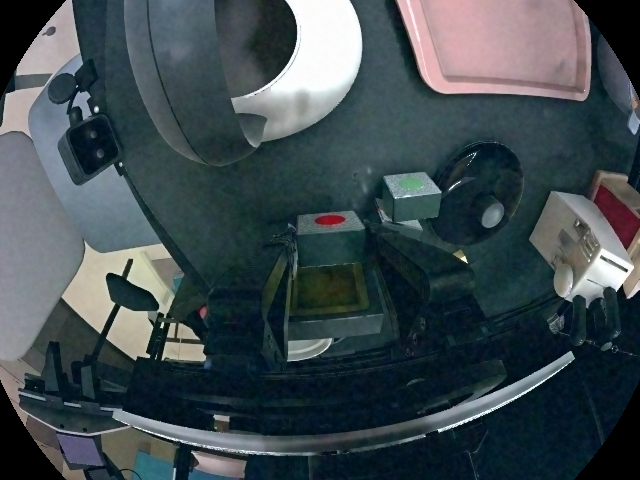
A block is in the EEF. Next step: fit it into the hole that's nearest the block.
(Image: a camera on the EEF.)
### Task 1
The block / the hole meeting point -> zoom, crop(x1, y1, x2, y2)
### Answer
crop(280, 210, 420, 350)
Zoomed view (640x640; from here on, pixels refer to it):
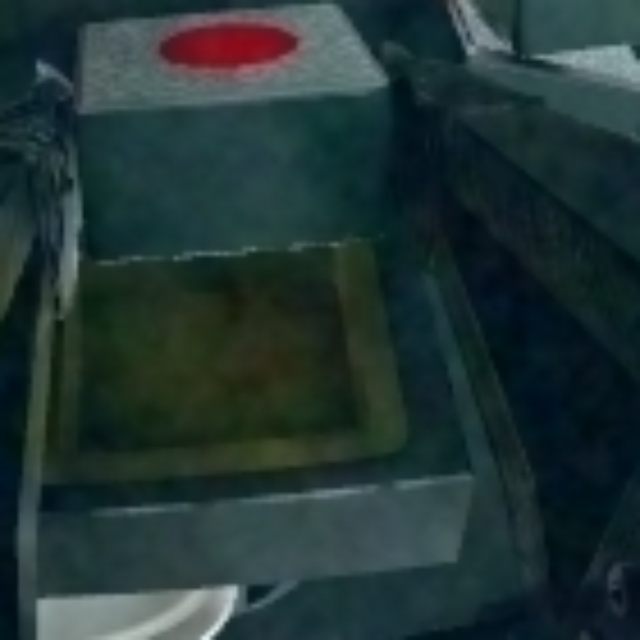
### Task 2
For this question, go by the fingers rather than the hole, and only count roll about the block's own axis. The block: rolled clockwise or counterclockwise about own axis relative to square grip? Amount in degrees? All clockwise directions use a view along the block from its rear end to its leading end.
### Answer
counterclockwise, 0.5 degrees
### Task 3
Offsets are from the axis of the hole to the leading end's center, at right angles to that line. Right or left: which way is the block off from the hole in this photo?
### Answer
It's off to the right.
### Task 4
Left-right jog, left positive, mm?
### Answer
5 mm
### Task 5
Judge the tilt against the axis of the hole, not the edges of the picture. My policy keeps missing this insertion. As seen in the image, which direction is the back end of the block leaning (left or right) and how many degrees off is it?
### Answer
Right, 2.7 degrees
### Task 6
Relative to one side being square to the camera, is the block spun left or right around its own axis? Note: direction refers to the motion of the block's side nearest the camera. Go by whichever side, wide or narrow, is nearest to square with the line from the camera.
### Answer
right
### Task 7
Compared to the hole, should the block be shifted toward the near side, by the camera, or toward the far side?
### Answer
Toward the near side, 11 mm.
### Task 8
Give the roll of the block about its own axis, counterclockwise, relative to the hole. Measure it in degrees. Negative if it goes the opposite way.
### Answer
2.9
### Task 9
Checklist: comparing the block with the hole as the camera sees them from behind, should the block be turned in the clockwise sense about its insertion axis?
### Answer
Yes
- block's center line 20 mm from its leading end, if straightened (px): x=218, y=82
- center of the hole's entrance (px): x=209, y=329
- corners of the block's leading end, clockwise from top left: x=91, y=162, x=340, y=143, x=398, y=244, x=86, y=270
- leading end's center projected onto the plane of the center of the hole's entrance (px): x=235, y=268
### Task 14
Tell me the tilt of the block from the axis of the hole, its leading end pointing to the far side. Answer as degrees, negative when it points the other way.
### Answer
-19.2
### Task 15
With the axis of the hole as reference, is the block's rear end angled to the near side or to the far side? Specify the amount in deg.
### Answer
far side, 19.2 degrees
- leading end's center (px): x=229, y=199
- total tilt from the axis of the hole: 19.4 degrees
